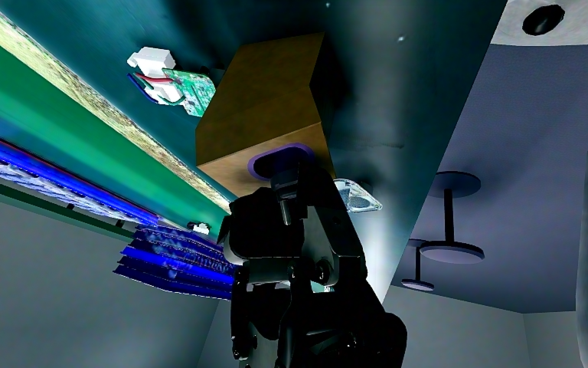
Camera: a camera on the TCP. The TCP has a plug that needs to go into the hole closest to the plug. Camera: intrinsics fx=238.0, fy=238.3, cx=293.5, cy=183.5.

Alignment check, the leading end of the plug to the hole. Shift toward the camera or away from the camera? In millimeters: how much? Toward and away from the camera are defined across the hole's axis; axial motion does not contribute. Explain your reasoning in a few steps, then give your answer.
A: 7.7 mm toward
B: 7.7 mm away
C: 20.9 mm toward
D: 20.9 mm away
Leading end at (293, 174), hole at (281, 164)
Gap along the axis ≈ 3.8 mm
Pushed straight in, it lands at (292, 168)
Its miss has a component of 6.9 px away from the camera
Scale that way ≈ 0.9 px/mm
Offset = 6.9 / 0.9 = 7.7 mm
Final answer: A

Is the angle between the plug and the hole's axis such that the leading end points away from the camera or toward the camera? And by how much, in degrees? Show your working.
If it were straight, the plug would be seen about 61° from end-on
It's seen about 74° from end-on
Its back end leans 74 - 61 = 13° away from the camera, so its leading end points toward the camera
Final answer: Toward, 13°
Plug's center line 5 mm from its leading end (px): (295, 182)
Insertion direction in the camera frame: [-0.21, -0.87, 0.45]
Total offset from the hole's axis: 9.4 mm
